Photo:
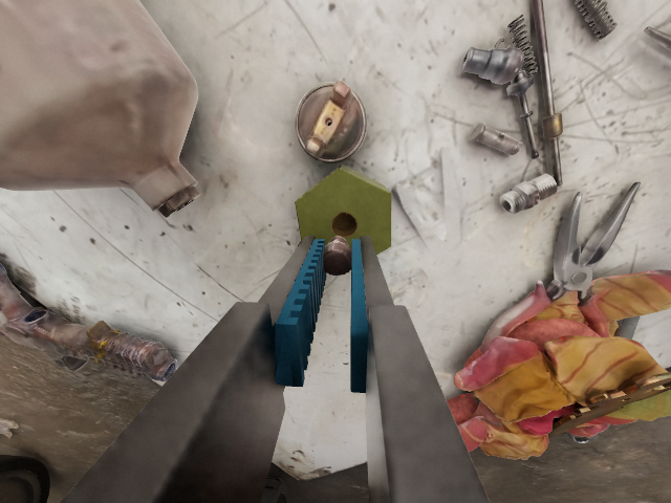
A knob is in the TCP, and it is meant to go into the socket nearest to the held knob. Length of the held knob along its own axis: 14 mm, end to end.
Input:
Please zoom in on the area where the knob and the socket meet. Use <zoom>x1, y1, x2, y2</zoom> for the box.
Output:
<zoom>280, 170, 390, 280</zoom>
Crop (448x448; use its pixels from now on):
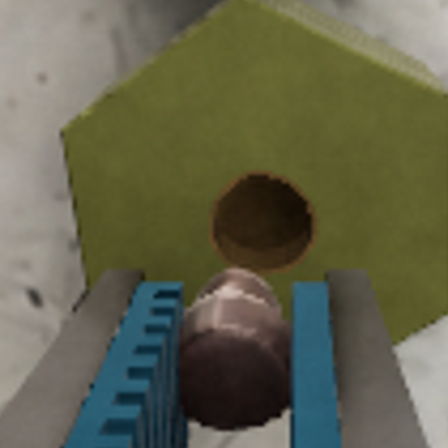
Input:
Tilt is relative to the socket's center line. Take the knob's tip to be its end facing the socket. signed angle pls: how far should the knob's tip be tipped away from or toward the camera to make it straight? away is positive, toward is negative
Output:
+9°
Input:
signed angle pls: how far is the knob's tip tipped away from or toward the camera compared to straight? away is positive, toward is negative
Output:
-9°
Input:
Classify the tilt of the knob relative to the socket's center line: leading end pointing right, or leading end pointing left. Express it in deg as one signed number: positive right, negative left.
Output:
-1
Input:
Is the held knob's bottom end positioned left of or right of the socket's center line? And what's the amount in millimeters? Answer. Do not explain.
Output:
left, 1.6 mm
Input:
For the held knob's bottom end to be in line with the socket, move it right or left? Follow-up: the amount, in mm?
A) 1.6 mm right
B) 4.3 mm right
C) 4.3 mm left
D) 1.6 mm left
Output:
A
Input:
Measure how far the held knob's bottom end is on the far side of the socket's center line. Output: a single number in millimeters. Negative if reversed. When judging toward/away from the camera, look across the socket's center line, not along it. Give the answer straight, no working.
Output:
-1.6
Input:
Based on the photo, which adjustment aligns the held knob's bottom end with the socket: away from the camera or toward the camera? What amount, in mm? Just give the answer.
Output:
away, 1.6 mm
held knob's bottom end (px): (237, 299)
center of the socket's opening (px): (261, 224)
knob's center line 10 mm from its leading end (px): (232, 356)
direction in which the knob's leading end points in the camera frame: [0.06, -0.54, 0.84]
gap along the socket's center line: 29.9 mm
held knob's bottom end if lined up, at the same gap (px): (252, 316)
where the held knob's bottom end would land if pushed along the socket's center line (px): (250, 211)
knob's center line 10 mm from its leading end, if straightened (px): (231, 341)
